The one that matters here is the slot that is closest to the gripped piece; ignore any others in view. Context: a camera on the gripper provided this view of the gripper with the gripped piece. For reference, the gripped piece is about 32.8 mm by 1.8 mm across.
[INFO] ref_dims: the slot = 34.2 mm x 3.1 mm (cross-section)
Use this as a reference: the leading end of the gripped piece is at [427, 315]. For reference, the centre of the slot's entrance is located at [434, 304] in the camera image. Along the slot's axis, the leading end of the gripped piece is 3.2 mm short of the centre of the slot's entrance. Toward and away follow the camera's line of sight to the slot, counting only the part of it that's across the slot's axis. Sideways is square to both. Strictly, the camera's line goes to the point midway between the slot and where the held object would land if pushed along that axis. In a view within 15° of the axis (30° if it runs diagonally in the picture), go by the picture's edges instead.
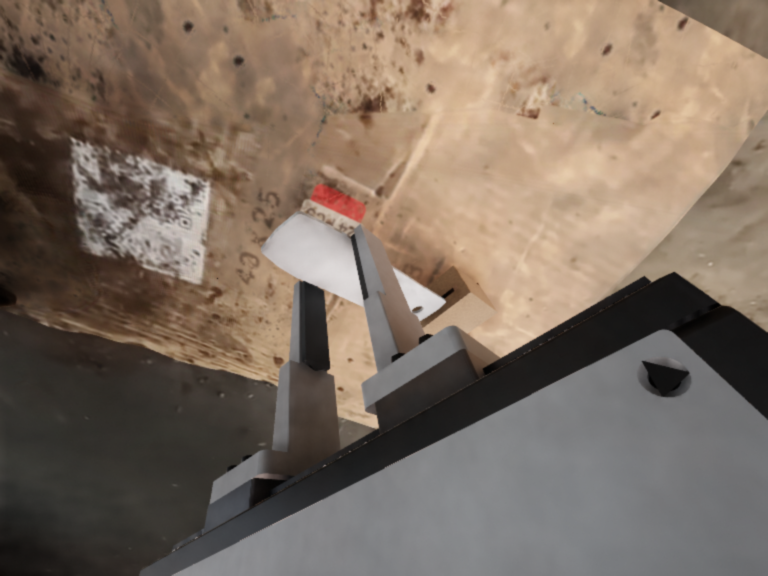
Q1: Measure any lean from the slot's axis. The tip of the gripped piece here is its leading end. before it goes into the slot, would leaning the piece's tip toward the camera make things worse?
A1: no
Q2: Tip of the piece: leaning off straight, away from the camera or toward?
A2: Away
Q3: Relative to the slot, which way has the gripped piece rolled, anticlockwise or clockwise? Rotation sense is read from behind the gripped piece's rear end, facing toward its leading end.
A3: Clockwise
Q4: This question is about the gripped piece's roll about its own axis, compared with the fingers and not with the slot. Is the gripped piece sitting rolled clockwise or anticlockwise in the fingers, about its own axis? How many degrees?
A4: Clockwise, 2°
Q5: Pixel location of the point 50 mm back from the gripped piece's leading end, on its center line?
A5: [385, 291]
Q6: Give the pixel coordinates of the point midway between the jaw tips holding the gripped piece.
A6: [336, 264]
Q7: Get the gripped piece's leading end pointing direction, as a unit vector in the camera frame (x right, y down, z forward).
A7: [0.58, 0.33, 0.75]
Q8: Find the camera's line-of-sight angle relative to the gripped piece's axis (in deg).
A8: 32°
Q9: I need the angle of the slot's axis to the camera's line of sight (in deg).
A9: 40°
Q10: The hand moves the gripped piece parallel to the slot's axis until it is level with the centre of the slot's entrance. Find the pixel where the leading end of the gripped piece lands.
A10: [430, 316]
